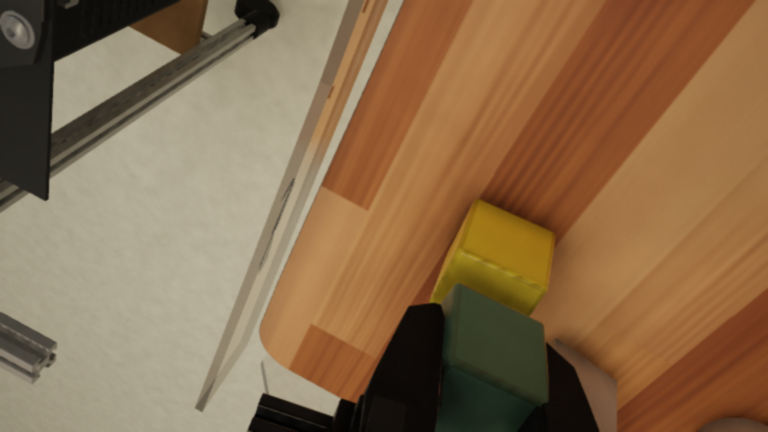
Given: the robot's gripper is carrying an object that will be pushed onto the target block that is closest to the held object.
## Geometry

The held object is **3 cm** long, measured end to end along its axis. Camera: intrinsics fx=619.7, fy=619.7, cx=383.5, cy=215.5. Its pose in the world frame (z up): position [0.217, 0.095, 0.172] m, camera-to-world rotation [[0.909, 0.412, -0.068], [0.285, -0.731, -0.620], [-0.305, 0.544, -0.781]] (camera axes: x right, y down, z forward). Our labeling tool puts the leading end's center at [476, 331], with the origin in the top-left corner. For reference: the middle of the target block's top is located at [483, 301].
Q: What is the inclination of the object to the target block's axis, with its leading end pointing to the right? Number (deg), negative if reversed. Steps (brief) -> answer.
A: Leading end at [476, 331]
20 mm back along its center line: [472, 386]
If it were straight, that would be at [461, 385]
The difference has a component of 11.0 px to the right
At about 3.95 px/mm, that's 11.0 / 3.95 = 2.8 mm
Its rear end leans asin(2.8 / 20) = 8° that way, so its leading end points to the left
=> -8
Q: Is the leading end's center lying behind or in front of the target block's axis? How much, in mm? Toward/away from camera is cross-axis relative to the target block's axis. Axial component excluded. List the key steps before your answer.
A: Leading end at [476, 331], target block at [483, 301]
Gap along the axis ≈ 13.6 mm
Pushed straight on, it lands at [484, 300]
Its miss has a component of 0.7 px toward the viewer
Scale that way ≈ 2.46 px/mm
Offset = 0.7 / 2.46 = 0.3 mm
=> In front, 0.3 mm
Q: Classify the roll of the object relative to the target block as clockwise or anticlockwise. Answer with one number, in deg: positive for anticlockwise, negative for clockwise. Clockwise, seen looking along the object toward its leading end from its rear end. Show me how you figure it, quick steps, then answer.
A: Across its leading end, its midline runs from [432, 310] to [518, 352]
Matched to the target block, that would run from [429, 315] to [522, 348]
So it's rolled about 8° clockwise
=> -8
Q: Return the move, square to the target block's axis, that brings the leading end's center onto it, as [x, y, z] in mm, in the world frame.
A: [-0.1, -0.3, 0.0]
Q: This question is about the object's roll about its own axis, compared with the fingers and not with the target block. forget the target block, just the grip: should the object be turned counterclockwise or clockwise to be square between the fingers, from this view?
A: counterclockwise
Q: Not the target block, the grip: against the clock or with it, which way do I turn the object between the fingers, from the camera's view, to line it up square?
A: against
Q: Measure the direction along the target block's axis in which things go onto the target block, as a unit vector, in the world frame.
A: [0.00, 0.00, -1.00]
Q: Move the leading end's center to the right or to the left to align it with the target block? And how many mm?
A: Left, 0.1 mm
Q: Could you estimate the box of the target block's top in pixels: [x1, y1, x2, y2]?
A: [425, 248, 549, 349]
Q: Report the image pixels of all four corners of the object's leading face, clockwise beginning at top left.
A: [457, 278], [546, 322], [492, 379], [410, 340]
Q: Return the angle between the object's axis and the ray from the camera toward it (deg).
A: 45°
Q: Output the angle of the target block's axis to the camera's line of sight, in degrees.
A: 42°
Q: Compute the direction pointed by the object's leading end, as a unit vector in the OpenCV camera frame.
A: [0.17, -0.56, 0.81]
